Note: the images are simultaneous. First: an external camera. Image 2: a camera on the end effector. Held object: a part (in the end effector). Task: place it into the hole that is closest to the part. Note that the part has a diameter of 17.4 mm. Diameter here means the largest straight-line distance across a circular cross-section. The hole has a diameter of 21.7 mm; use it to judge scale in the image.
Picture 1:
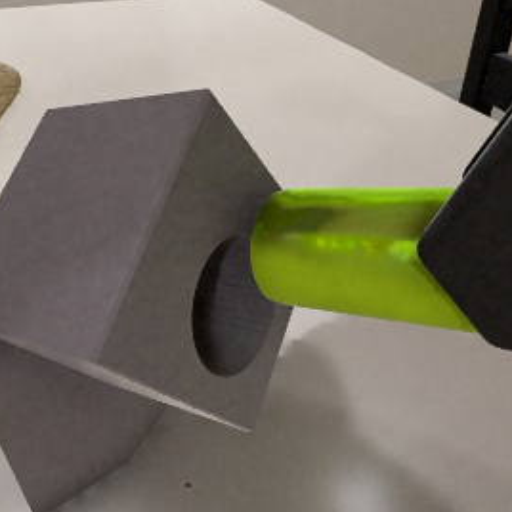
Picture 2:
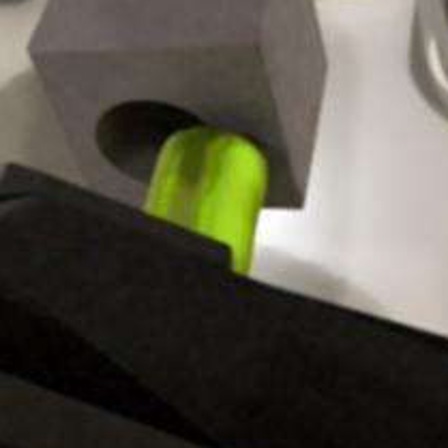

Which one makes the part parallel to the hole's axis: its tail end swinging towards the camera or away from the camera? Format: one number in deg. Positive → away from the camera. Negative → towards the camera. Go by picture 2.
1
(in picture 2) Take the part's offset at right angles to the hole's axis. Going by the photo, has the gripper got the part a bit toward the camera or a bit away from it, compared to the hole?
A bit toward the camera, 4.4 mm.
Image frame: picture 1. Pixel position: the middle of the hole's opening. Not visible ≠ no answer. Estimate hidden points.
[238, 305]
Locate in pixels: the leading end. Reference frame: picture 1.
[277, 246]
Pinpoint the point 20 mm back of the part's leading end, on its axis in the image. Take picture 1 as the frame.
[410, 255]
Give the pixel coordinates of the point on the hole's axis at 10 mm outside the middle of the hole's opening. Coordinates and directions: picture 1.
[297, 316]
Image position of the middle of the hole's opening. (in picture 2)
[158, 145]
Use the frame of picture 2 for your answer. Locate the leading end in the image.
[215, 159]
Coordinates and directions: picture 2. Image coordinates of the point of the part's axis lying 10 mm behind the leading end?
[203, 208]
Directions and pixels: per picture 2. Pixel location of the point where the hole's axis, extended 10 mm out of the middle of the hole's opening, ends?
[143, 192]
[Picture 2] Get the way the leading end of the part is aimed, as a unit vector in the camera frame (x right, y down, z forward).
[0.19, -0.65, 0.74]
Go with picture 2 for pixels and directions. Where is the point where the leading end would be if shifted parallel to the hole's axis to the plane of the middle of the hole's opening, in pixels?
[219, 144]
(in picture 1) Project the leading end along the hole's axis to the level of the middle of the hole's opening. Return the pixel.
[260, 244]
